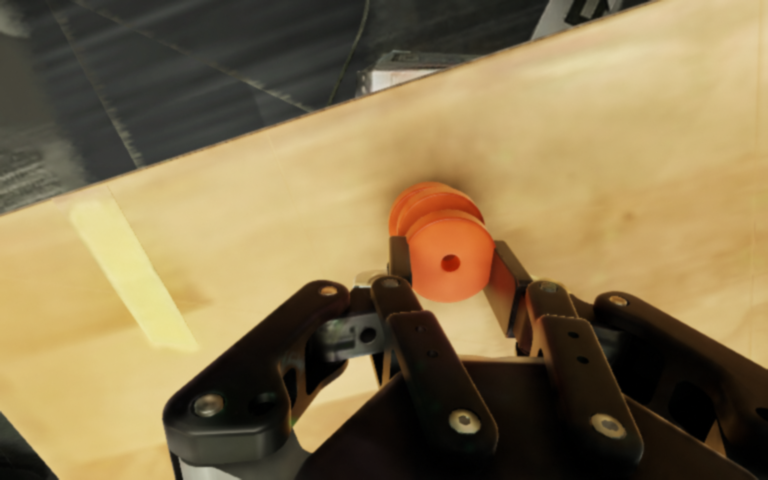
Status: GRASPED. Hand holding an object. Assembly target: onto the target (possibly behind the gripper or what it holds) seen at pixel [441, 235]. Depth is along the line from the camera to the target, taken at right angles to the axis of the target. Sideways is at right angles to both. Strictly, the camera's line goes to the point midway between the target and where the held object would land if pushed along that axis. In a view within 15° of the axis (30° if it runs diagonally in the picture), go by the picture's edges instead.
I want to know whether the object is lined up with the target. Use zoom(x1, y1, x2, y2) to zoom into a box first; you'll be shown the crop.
zoom(350, 170, 550, 370)
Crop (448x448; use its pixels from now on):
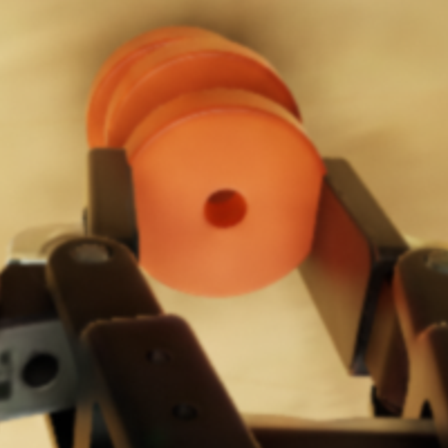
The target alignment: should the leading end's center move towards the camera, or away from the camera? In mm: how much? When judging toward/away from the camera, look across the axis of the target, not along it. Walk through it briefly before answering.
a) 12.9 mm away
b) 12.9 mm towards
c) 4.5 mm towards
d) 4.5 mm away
Leading end at [215, 182], target at [205, 146]
Gap along the axis ≈ 6.5 mm
Pushed straight on, it lands at [210, 168]
Its miss has a component of 22.1 px away from the camera
Scale that way ≈ 4.89 px/mm
Offset = 22.1 / 4.89 = 4.5 mm
Answer: c
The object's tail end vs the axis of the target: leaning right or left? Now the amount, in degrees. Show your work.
Leading end at [215, 182]
10 mm back along its center line: [223, 207]
If it were straight, that would be at [223, 206]
The difference has a component of 0.6 px left
At about 5.86 px/mm, that's 0.6 / 5.86 = 0.1 mm
Its tail end leans asin(0.1 / 10) = 1° that way, so its leading end points right
Answer: left, 1 deg
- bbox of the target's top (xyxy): [108, 50, 304, 235]
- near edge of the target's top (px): [173, 57]
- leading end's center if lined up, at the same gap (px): [210, 160]
